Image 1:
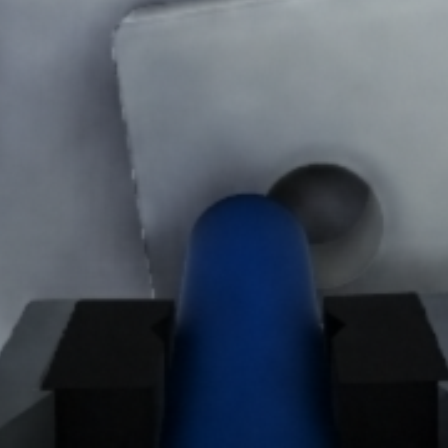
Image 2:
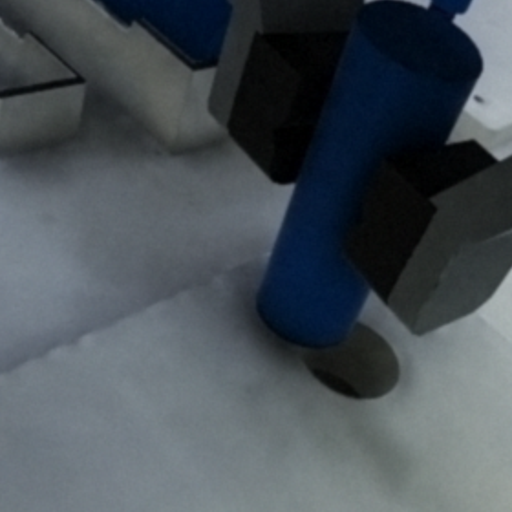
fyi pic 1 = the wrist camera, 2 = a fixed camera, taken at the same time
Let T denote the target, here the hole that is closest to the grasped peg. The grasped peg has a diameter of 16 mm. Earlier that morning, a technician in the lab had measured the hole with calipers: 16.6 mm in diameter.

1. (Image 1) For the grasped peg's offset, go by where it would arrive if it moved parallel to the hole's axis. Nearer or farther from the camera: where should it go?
nearer

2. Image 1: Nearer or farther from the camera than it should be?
farther
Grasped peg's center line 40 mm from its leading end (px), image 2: (396, 98)
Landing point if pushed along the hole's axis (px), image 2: (301, 316)
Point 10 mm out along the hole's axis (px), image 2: (374, 312)
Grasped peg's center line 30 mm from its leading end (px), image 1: (248, 414)
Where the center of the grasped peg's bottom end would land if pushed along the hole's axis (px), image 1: (247, 245)
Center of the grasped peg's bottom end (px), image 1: (247, 250)

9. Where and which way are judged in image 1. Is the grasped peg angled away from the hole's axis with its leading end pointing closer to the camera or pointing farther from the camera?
Closer

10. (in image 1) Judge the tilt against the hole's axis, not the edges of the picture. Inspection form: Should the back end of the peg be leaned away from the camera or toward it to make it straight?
The back end should be leaned 3.8° toward the camera.
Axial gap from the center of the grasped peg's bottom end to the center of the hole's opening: 1.3 mm
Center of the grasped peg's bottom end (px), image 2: (304, 311)
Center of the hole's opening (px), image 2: (350, 355)

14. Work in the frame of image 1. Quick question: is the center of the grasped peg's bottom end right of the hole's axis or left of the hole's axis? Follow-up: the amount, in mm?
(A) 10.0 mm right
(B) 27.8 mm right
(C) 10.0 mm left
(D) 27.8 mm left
C
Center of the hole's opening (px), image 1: (320, 226)

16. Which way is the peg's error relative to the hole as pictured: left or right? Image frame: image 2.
Left

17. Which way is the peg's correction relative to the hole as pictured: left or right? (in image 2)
Right
